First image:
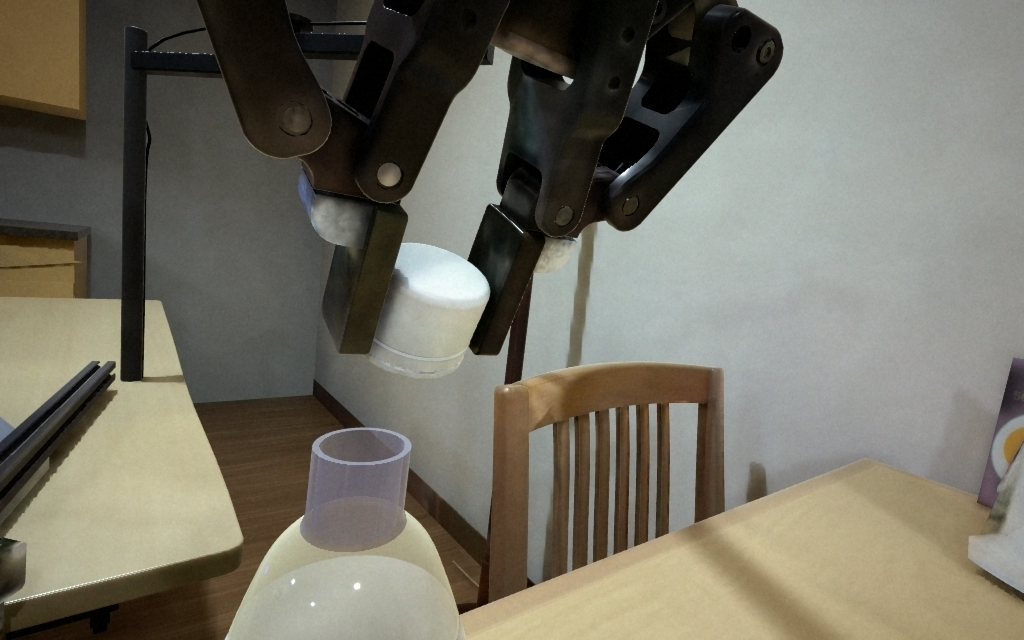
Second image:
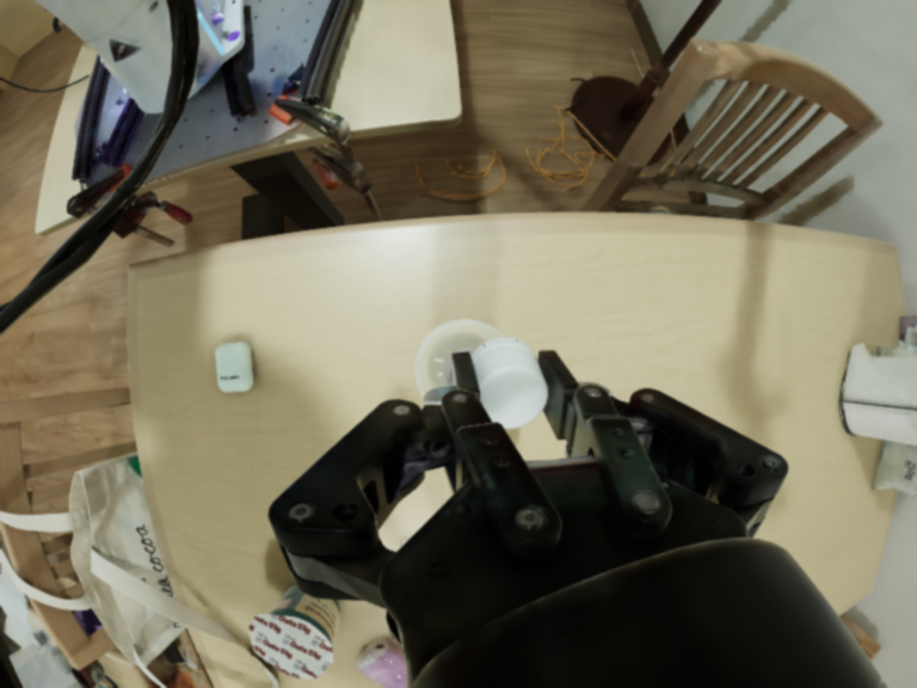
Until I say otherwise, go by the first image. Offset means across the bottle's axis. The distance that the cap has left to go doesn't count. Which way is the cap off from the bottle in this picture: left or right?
right

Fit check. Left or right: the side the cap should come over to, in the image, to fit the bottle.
Left

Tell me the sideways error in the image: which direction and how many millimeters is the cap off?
Right, 9 mm

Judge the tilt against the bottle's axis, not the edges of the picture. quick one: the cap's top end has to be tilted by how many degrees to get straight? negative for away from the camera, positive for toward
-24°

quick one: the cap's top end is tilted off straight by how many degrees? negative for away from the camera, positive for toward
+24°

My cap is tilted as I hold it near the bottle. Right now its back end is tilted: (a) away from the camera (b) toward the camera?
b

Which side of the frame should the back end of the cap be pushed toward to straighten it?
Left

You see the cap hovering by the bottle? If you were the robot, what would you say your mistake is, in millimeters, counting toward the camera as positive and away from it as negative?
-8 mm

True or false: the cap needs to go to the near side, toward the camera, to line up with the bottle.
True

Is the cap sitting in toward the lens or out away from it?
out
